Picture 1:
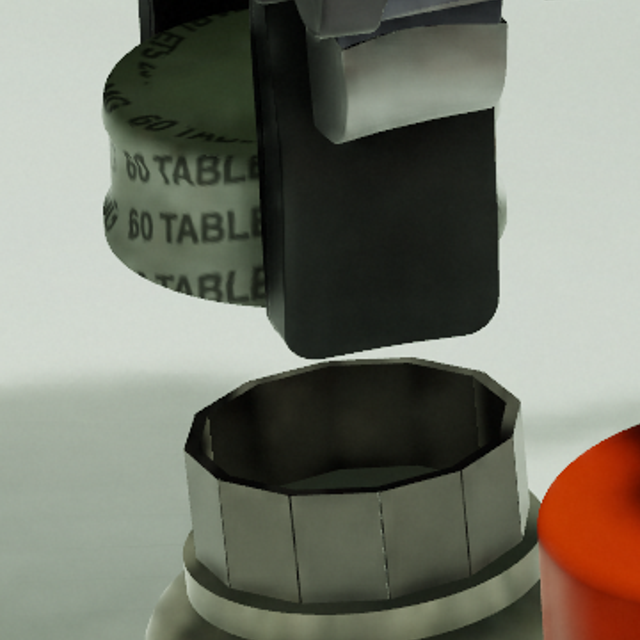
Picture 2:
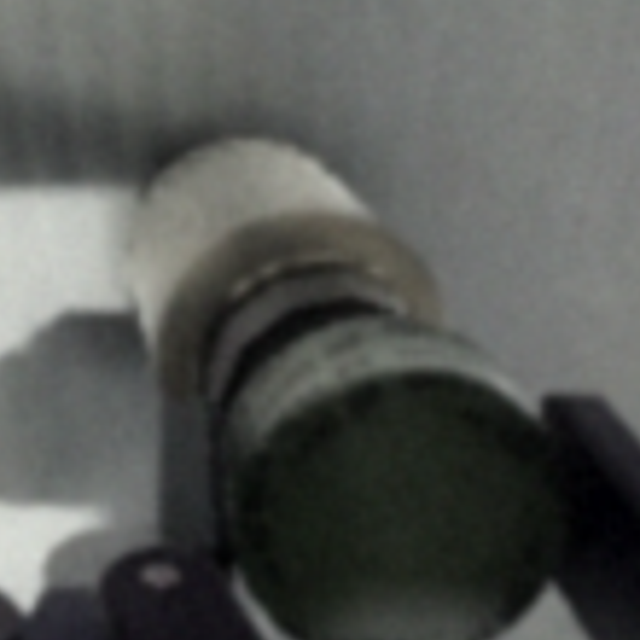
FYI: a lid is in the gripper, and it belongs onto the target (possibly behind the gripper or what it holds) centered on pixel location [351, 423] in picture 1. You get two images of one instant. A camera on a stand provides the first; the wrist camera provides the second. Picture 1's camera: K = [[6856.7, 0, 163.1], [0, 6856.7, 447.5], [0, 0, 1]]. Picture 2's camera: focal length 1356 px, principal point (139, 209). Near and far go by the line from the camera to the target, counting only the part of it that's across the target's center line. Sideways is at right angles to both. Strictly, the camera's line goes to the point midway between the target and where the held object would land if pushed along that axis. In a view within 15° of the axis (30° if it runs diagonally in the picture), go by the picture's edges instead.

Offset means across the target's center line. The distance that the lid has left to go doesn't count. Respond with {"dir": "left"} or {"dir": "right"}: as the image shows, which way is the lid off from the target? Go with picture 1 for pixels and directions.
{"dir": "left"}

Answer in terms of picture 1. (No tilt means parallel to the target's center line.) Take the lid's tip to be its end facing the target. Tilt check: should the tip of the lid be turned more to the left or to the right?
right

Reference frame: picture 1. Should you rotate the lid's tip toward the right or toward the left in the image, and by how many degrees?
Toward the right, 4°

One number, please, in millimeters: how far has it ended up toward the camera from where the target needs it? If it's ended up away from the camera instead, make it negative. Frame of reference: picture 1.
+1 mm

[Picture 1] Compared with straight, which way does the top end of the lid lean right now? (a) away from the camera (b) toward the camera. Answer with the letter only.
b
